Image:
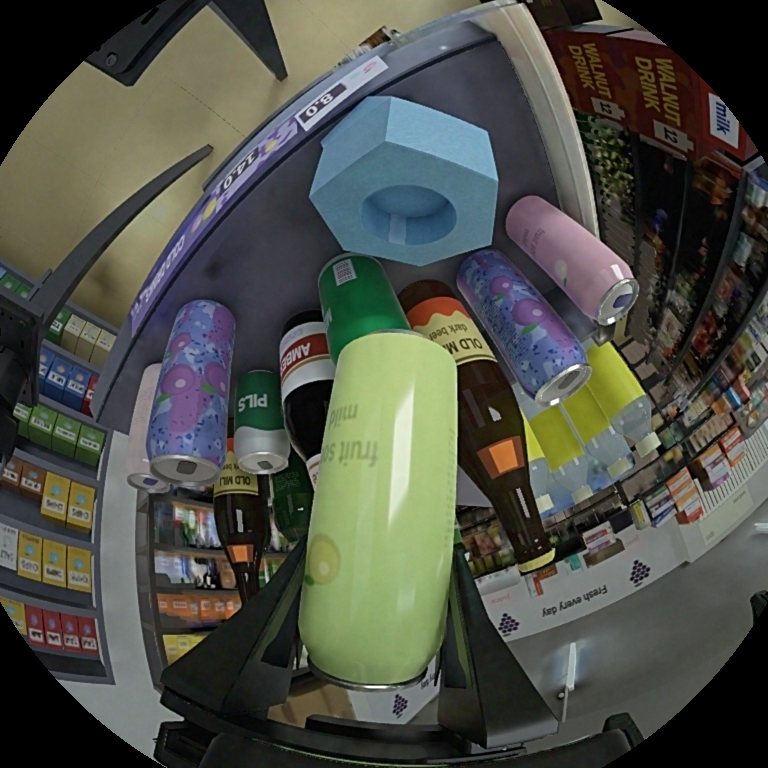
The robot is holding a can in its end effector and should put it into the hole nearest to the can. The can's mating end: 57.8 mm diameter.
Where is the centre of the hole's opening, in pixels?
x=407, y=218

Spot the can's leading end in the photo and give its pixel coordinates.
x=398, y=355

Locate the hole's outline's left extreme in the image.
x=359, y=216

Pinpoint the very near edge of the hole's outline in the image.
x=409, y=184

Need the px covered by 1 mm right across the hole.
1.6

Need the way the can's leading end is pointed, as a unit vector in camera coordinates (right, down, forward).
[0.09, -0.88, 0.46]

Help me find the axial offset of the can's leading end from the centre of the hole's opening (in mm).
88 mm

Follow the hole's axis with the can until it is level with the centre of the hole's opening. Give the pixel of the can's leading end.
x=406, y=217

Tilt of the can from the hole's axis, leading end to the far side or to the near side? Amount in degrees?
Far side, 19°

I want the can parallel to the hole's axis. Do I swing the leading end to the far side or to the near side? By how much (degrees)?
Near side, 19°

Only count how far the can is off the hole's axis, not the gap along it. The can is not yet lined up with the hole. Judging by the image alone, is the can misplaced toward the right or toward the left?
Toward the left

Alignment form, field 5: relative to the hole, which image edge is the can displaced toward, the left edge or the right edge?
Left edge

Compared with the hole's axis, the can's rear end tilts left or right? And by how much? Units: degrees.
Left, 1°
